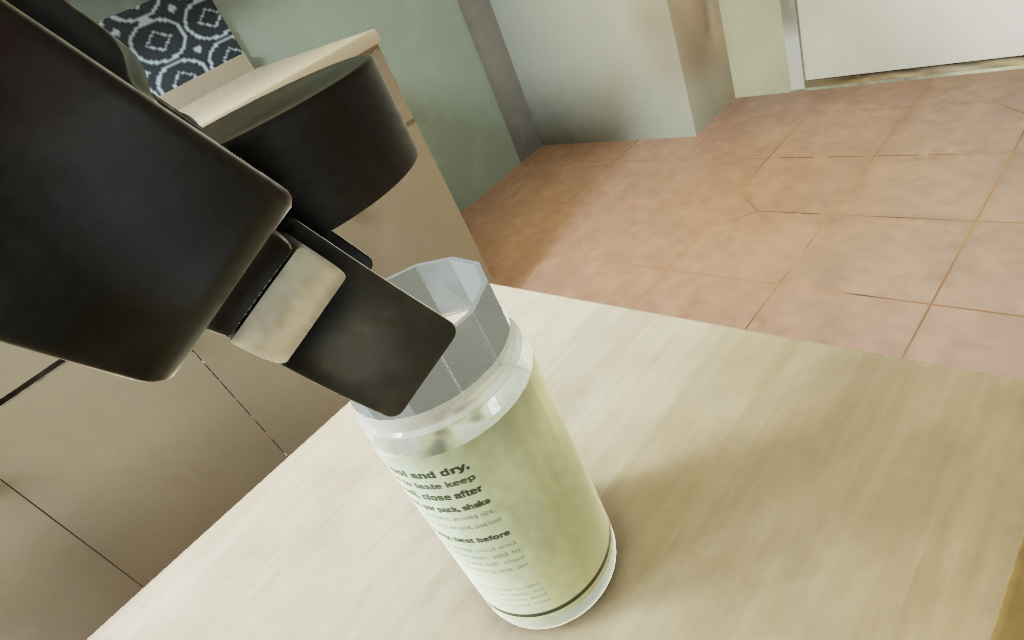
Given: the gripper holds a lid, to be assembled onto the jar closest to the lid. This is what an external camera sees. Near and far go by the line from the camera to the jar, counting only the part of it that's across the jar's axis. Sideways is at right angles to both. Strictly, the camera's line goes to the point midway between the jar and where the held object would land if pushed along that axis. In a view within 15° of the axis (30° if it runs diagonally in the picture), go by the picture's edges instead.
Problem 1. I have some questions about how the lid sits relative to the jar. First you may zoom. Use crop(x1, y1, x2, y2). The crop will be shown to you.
crop(160, 60, 650, 550)
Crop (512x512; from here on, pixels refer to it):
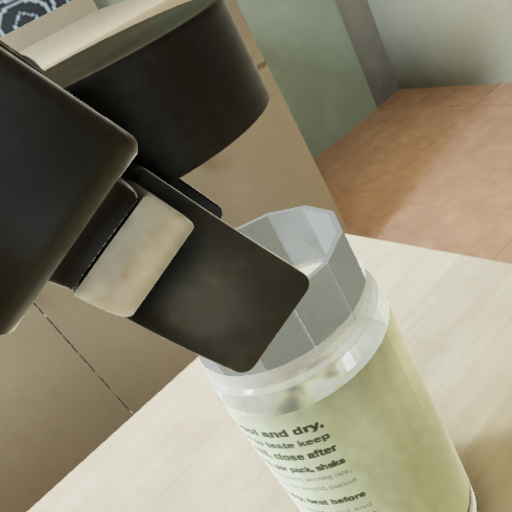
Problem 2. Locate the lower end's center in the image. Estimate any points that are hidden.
(157, 151)
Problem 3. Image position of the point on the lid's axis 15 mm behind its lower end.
(113, 79)
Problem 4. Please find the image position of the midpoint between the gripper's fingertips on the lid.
(237, 281)
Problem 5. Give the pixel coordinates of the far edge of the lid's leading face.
(145, 127)
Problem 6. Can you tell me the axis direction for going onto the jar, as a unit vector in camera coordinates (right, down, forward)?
[0.36, 0.77, 0.53]
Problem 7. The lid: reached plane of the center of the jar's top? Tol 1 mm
no
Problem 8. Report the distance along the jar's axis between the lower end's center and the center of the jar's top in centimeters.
3.15 cm
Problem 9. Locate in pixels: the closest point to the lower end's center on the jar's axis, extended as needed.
(180, 137)
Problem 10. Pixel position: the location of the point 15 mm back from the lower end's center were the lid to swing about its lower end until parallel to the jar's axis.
(113, 79)
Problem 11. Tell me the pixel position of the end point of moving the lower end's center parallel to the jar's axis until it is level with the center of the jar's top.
(234, 275)
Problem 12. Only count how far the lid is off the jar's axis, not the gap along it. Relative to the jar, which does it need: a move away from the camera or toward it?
away
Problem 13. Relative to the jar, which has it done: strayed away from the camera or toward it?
toward
